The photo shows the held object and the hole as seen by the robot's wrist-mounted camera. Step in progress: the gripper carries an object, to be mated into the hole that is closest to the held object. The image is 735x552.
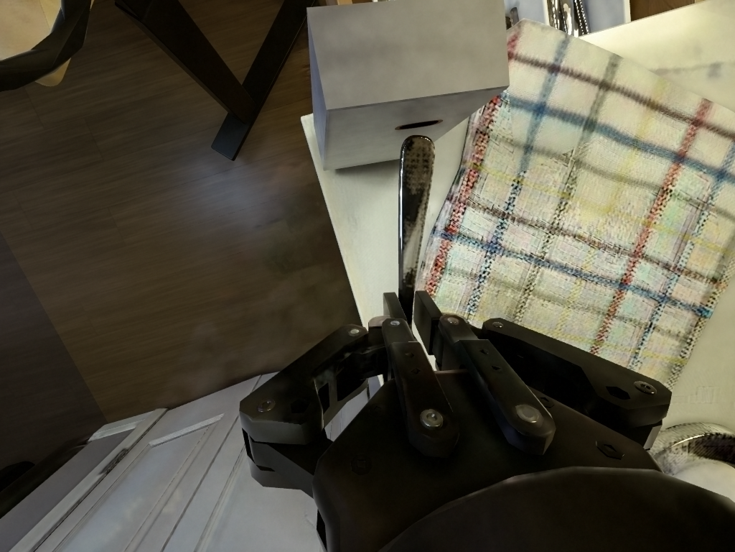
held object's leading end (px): (419, 135)
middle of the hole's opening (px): (418, 125)
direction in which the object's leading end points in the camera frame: [0.05, -0.96, -0.26]
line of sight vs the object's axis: 78°
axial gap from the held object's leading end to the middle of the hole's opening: 4.4 mm
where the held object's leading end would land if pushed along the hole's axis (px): (418, 126)
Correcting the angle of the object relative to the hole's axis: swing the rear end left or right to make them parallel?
right
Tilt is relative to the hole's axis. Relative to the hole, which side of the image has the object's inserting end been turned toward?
Right
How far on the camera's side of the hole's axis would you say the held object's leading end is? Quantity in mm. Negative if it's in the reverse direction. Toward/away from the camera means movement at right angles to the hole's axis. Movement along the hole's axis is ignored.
-1.7
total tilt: 13°
